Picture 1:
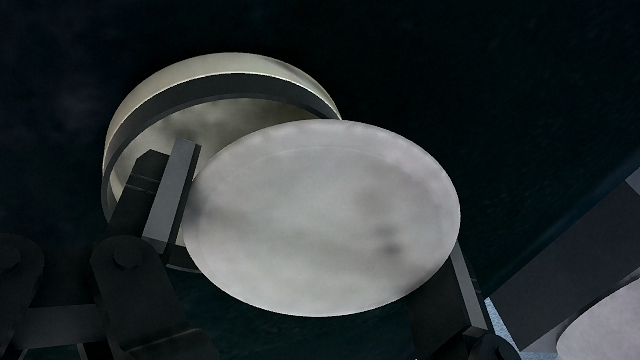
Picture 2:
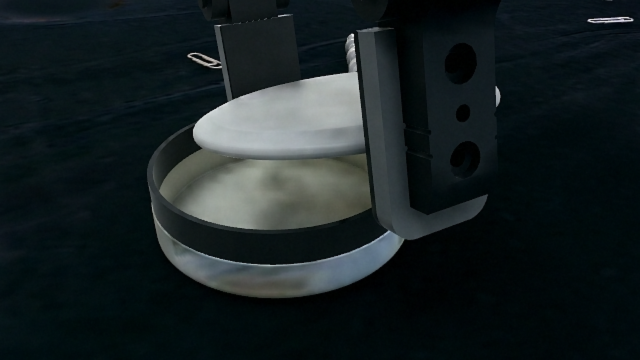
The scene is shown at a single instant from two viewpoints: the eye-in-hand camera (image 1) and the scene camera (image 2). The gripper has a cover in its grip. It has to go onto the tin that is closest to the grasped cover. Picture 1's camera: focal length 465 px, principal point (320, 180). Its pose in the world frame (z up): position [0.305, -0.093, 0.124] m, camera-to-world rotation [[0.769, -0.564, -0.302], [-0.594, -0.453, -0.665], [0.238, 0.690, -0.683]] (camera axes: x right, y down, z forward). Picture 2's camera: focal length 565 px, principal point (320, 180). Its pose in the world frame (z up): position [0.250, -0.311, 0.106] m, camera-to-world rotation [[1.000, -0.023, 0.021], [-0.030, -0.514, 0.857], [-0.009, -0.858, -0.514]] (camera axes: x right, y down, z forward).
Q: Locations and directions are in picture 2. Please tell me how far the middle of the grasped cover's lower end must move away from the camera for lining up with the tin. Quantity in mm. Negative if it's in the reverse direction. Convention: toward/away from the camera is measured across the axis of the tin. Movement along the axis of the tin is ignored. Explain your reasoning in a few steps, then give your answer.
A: Picture 2: leading end at (343, 112), tin at (281, 156)
Picture 1: leading end at (321, 232), tin at (238, 199)
Let g be the gap along the axis, d the offset away from picture 2's camera, and s the offset to the right in picture 2
s ≈ 16.6 mm
In picture 2 it looks 9.9 mm out along the axis: 0.88 g + 0.47 d - 0.03 s = 9.9
In picture 1 it looks 12.5 mm out along the axis: 0.73 g - 0.54 d - 0.42 s = 12.5
Solving: g = 18.0 mm, d = -11.7 mm
Final answer: 11.7

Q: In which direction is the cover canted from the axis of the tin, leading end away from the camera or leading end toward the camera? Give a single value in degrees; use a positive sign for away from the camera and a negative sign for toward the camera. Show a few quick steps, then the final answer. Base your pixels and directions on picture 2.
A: Leading end at (343, 112)
10 mm back along its center line: (338, 72)
If it were straight, that would be at (344, 74)
The difference has a component of 2.9 px away from the camera
At about 1.49 px/mm, that's 2.9 / 1.49 = 1.9 mm
Its back end leans asin(1.9 / 10) = 11° that way, so its leading end points toward the camera
Final answer: -11

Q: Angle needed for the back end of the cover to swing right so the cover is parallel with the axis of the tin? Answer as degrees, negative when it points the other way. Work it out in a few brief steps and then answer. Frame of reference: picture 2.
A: Leading end at (343, 112)
10 mm back along its center line: (338, 72)
If it were straight, that would be at (344, 74)
The difference has a component of 5.1 px left
At about 4.18 px/mm, that's 5.1 / 4.18 = 1.2 mm
Its back end leans asin(1.2 / 10) = 7° that way, so its leading end points right
Final answer: 7
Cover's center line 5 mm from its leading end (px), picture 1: (321, 245)
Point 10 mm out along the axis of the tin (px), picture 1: (243, 225)
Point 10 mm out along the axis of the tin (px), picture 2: (279, 123)
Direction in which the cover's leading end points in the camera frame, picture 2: [0.14, 0.93, 0.33]
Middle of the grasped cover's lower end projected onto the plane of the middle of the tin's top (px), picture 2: (343, 176)
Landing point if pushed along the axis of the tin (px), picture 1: (306, 185)

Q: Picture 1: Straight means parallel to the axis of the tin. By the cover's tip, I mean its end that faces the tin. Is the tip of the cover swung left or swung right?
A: It's swung right.

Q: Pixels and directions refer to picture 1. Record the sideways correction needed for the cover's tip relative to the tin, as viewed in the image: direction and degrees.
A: Left, 12°
